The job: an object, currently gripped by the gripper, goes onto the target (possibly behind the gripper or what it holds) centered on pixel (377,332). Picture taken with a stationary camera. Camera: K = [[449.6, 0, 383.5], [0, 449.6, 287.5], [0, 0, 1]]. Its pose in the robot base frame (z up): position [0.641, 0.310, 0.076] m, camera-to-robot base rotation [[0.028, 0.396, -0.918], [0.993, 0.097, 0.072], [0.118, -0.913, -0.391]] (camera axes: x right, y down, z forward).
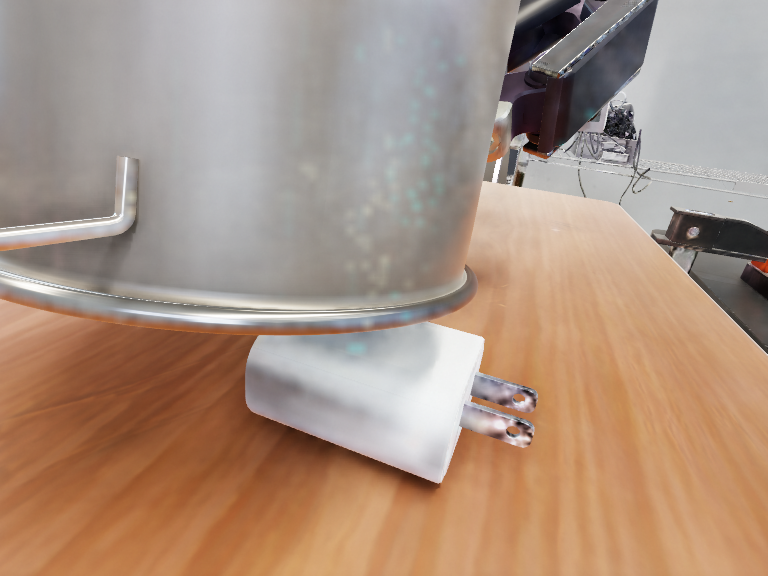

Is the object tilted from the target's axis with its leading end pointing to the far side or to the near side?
near side

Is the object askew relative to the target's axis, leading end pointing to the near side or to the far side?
near side

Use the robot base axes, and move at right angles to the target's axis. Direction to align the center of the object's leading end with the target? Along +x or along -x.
-x

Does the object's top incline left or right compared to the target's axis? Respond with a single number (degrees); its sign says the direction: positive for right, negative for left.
3

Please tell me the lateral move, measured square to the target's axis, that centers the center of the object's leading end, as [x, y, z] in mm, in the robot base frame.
[-2.1, 29.2, 0.0]

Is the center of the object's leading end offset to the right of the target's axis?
no

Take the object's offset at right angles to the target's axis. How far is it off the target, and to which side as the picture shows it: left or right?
29.3 mm to the left
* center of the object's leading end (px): (251, 250)
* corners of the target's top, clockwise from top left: (254, 331), (319, 287), (487, 334), (461, 398)
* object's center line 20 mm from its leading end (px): (259, 153)
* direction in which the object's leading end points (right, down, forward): [-0.15, 0.96, 0.25]
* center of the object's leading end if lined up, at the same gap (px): (386, 260)
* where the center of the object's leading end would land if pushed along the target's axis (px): (250, 325)
